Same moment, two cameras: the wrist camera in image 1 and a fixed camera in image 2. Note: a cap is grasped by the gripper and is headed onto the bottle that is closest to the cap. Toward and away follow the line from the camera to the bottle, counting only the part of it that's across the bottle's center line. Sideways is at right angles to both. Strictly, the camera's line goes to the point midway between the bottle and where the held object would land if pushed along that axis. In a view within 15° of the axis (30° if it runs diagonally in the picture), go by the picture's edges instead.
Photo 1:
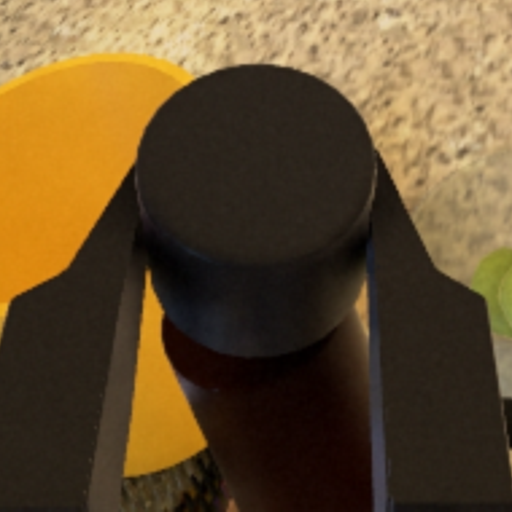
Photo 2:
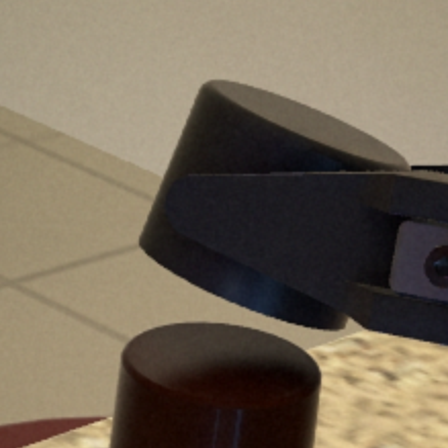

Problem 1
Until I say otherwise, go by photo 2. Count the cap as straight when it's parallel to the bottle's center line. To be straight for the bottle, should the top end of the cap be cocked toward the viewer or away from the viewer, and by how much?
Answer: Toward the viewer, 10°
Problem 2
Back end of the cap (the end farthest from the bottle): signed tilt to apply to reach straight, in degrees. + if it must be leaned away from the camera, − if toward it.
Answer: -10°
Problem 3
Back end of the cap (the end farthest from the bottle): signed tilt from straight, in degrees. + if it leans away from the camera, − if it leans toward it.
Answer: 10°
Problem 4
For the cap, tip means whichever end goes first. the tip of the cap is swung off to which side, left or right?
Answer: left
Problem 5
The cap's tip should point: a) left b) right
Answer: b
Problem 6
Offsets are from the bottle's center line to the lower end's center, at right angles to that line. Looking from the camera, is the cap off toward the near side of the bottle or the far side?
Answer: Far side
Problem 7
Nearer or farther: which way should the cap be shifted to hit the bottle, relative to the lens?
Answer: Nearer
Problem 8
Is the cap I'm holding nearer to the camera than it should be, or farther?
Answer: It's farther than it should be.
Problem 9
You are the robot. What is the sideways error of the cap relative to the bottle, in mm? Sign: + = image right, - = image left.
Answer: +1.5 mm
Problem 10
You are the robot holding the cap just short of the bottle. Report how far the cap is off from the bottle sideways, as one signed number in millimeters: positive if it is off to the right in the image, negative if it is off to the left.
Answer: +1.5 mm
